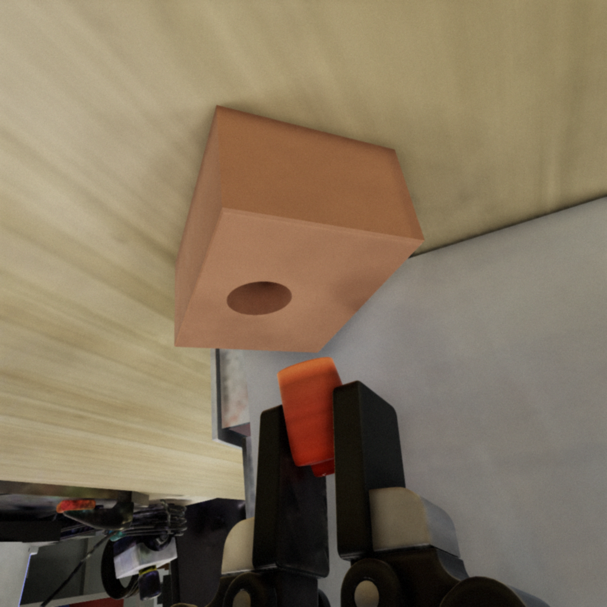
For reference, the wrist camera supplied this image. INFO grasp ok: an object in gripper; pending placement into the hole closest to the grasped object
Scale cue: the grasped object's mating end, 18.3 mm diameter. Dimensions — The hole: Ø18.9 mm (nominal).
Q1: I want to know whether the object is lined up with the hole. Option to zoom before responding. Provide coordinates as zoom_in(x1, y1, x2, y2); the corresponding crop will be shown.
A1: zoom_in(180, 250, 470, 540)
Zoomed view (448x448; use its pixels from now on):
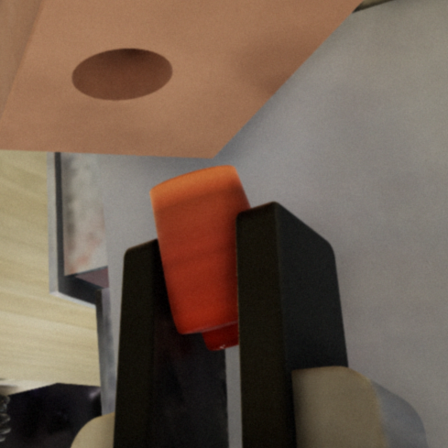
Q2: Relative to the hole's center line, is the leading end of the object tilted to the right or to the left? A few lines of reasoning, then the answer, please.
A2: Leading end at [192, 178]
20 mm back along its center line: [224, 293]
If it were straight, that would be at [208, 293]
The difference has a component of 17.7 px to the right
At about 6.07 px/mm, that's 17.7 / 6.07 = 2.9 mm
Its tail end leans asin(2.9 / 20) = 8° that way, so its leading end points to the left
So: left
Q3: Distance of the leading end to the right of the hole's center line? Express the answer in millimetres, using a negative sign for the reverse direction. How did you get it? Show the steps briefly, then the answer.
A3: Leading end at [192, 178], hole at [122, 75]
Gap along the axis ≈ 21.7 mm
Pushed straight in, it lands at [177, 73]
Its miss has a component of 54.4 px to the right
Scale that way ≈ 5.29 px/mm
Offset = 54.4 / 5.29 = 10.3 mm
So: +10.3
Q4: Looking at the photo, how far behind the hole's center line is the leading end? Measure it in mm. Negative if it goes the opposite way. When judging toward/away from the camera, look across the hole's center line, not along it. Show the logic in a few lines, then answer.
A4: Leading end at [192, 178], hole at [122, 75]
Gap along the axis ≈ 21.7 mm
Pushed straight in, it lands at [177, 73]
Its miss has a component of 3.5 px away from the viewer
Scale that way ≈ 2.67 px/mm
Offset = 3.5 / 2.67 = 1.3 mm
So: +1.3
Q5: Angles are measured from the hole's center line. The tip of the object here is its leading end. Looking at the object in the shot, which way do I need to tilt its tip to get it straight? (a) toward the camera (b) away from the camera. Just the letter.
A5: b
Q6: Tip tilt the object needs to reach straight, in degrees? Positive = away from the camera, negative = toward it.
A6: +12°
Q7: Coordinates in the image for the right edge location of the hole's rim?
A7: [172, 70]
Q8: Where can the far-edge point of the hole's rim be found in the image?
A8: [127, 99]
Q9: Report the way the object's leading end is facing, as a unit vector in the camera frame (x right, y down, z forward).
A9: [-0.27, -0.92, 0.28]
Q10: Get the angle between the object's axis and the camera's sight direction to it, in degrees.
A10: 81
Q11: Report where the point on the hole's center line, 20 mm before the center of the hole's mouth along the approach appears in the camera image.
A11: [132, 174]
